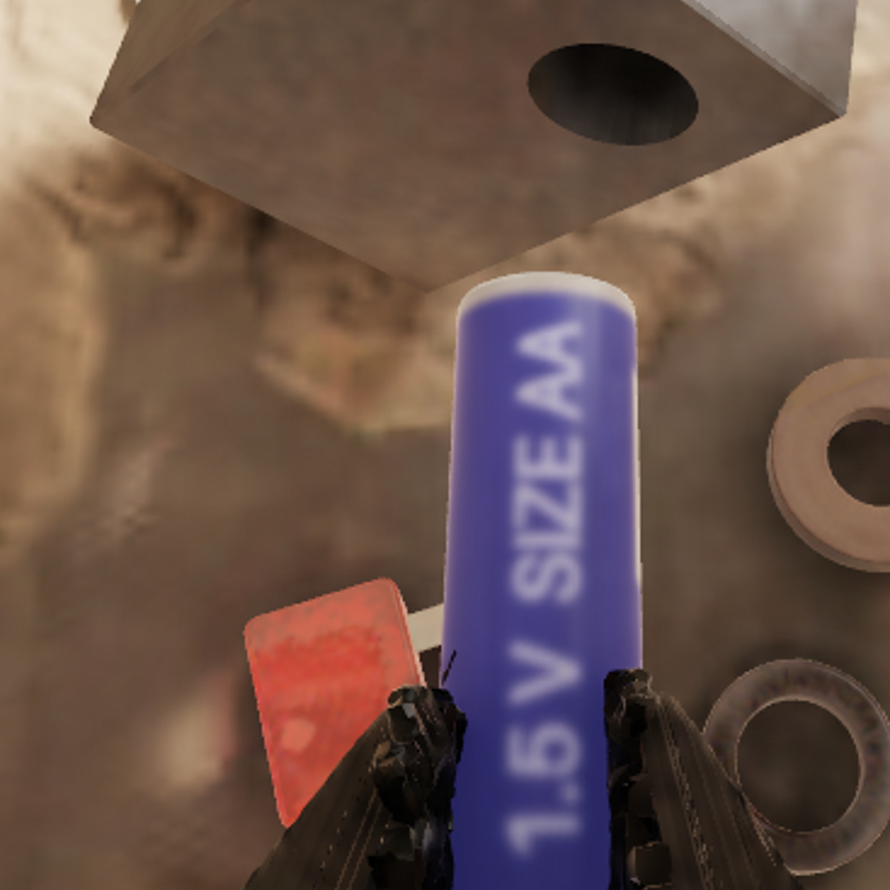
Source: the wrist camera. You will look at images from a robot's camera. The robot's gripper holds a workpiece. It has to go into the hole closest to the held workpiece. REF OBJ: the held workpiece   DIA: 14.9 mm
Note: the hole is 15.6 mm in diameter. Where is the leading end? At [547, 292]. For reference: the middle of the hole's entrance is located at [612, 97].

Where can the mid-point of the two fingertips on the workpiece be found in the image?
[533, 756]
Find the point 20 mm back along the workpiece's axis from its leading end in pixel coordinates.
[544, 523]
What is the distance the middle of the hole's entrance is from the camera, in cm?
12.6 cm
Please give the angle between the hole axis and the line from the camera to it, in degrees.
55.8
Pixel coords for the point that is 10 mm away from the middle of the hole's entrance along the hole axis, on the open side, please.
[594, 190]
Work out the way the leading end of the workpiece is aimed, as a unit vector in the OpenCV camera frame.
[-0.03, -0.88, 0.47]
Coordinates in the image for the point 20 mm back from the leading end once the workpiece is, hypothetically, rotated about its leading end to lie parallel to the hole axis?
[499, 518]
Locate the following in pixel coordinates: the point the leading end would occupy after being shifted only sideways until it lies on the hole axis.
[575, 286]
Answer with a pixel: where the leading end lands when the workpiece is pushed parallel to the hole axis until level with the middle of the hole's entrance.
[586, 104]
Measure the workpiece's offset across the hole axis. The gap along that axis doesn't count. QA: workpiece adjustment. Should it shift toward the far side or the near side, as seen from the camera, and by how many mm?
Near side, 2.1 mm
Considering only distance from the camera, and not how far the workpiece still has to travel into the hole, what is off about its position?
It is too far from the camera
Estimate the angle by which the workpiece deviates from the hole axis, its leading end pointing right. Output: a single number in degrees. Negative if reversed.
-9.9
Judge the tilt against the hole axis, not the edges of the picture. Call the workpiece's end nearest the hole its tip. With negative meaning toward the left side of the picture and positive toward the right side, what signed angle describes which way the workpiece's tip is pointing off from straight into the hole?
-9.9°
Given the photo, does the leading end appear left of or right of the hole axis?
Left
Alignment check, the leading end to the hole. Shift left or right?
Right
